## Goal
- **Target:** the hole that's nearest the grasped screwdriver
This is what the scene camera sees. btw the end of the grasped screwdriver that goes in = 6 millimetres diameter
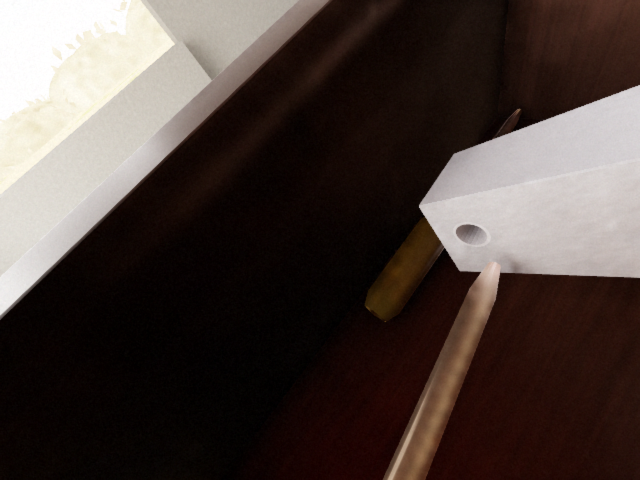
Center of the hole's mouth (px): (471, 234)
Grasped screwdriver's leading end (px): (494, 265)
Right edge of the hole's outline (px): (486, 239)
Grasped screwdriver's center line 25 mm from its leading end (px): (460, 344)
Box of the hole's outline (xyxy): [455, 224, 487, 245]
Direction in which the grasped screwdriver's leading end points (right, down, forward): [0.59, -0.69, 0.41]
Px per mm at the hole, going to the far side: 2.4
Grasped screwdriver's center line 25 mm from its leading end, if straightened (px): (461, 344)
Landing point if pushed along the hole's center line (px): (499, 253)
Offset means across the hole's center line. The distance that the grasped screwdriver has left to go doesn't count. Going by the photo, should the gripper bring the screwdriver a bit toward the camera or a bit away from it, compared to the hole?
A bit toward the camera, 3.8 mm.
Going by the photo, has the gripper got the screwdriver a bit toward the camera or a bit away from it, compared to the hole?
A bit away from the camera, 3.8 mm.
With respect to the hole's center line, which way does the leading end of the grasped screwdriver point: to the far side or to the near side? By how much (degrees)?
1 deg to the near side
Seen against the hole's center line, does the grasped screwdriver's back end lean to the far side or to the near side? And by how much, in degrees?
1 deg to the far side
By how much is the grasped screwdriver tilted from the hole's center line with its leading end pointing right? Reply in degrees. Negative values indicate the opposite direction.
0
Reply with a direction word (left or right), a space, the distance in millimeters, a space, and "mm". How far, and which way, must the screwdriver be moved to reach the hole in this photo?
left 8.0 mm
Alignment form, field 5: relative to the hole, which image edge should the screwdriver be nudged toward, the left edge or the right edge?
Left edge
